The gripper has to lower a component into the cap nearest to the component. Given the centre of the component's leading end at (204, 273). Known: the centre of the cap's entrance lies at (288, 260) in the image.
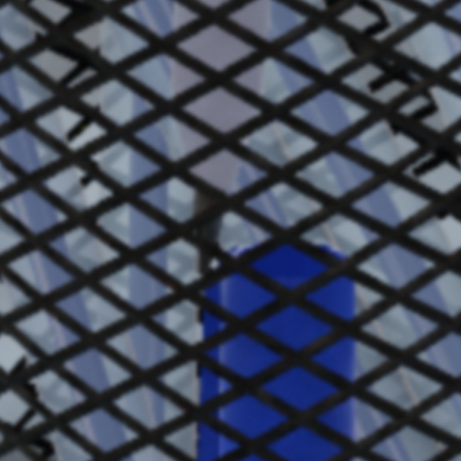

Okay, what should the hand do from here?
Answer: Tilt the component's top 4° to the left and 16° toward the viewer, pivoting on its bottom. Shift the component 6 mm to the right and 7 mm away from the viewer. Then slide it straight in.
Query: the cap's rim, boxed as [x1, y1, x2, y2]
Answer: [234, 242, 343, 279]
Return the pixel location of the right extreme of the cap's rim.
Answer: (343, 261)
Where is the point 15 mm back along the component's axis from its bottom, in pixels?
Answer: (219, 57)
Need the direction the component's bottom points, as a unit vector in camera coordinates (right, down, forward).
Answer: [-0.06, 1.00, 0.05]
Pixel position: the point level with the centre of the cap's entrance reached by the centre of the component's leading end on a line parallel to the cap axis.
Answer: (204, 296)
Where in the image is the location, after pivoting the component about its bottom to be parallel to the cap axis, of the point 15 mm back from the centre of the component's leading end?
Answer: (204, 68)
